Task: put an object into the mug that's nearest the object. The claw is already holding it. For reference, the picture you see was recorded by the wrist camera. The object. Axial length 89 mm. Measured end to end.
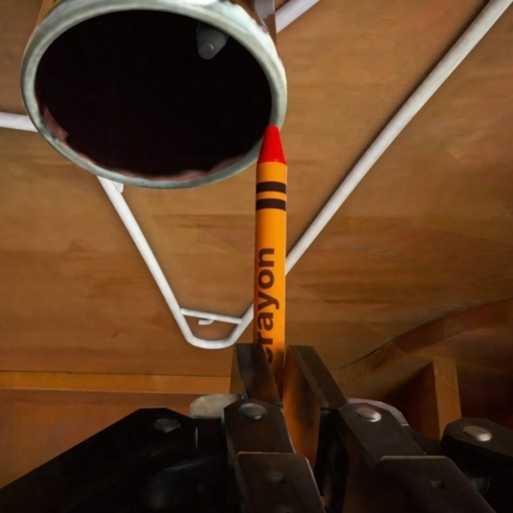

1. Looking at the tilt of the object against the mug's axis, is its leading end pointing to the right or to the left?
Left
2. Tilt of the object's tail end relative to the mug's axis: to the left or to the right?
Right
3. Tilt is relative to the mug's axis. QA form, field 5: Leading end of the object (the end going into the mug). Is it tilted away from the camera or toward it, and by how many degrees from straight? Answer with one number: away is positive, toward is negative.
-19°
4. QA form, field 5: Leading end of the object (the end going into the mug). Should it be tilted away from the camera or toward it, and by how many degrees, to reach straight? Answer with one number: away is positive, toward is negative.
19°
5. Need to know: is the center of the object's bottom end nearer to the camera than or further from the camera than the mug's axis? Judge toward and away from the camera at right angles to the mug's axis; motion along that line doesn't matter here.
Nearer
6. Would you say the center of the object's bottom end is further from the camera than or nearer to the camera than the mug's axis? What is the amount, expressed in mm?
Nearer, 4 mm
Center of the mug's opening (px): (152, 112)
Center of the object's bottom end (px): (272, 126)
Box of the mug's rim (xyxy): [32, 12, 273, 184]
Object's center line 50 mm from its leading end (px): (268, 310)
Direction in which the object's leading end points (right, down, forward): [0.03, -0.99, 0.10]
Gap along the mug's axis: 6 mm
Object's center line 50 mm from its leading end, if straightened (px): (270, 290)
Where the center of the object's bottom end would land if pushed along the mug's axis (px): (272, 108)
